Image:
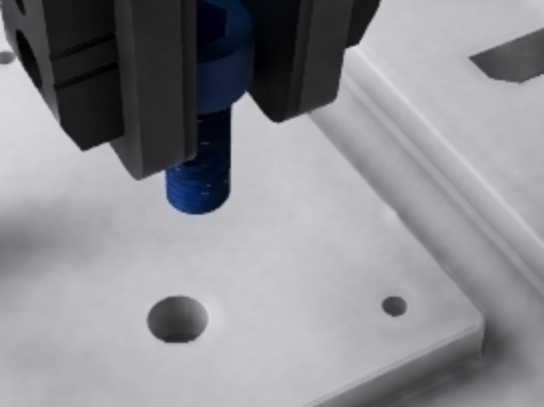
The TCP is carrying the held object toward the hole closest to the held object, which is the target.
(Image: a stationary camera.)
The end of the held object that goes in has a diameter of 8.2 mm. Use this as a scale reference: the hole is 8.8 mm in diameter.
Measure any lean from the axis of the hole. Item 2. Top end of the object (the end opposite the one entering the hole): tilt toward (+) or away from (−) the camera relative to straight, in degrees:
4°
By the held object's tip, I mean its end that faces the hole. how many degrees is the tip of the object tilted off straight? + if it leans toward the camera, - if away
-4°
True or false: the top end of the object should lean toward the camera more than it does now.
False
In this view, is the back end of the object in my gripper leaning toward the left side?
No
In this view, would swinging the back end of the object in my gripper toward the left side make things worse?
No
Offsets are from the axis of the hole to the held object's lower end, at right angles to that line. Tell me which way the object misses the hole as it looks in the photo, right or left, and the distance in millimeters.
Right, 4 millimeters
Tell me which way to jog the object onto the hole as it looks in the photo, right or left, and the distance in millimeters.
Left, 4 millimeters
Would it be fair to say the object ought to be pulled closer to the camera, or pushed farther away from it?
pushed
